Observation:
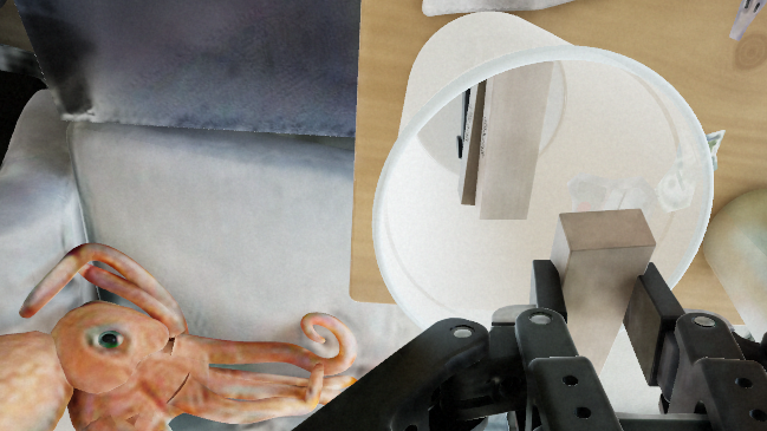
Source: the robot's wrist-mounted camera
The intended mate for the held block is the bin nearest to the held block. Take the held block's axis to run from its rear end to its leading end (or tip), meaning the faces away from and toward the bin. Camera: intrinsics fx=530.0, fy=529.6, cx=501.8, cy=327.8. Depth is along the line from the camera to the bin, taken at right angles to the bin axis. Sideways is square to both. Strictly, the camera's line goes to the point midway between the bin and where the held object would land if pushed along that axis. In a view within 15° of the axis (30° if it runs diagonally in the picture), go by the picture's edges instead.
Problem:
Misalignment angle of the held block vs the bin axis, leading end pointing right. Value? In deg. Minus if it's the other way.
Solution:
+6

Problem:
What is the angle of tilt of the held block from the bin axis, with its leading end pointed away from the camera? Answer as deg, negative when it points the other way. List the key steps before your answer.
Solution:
If it were straight, the held block would be seen about 41° from end-on
It's seen about 54° from end-on
Its rear end leans 54 - 41 = 13° away from the camera, so its leading end points toward the camera
Final answer: -13

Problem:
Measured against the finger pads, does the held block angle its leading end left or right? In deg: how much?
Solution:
left, 10°

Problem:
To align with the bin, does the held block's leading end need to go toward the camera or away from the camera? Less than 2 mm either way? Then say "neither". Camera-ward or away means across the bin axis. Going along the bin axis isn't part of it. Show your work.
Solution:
Leading end at (576, 292), bin at (548, 237)
Gap along the axis ≈ 12.4 mm
Pushed straight in, it lands at (566, 272)
Its miss has a component of 38.8 px away from the camera
Scale that way ≈ 2.3 px/mm
Offset = 38.8 / 2.3 = 16.9 mm
Final answer: toward

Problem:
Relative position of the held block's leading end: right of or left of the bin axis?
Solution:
right

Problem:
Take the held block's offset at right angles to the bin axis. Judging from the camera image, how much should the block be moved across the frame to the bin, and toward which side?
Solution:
0.8 mm toward the left

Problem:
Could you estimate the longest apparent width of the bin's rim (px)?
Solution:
337 px

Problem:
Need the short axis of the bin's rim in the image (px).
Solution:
282 px

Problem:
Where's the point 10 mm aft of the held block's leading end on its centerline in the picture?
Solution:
(583, 316)

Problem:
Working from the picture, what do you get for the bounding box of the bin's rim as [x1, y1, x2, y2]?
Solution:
[381, 61, 704, 356]

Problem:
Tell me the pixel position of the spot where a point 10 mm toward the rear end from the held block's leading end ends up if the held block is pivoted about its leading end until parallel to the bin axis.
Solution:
(584, 311)

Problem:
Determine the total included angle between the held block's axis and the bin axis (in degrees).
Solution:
14°
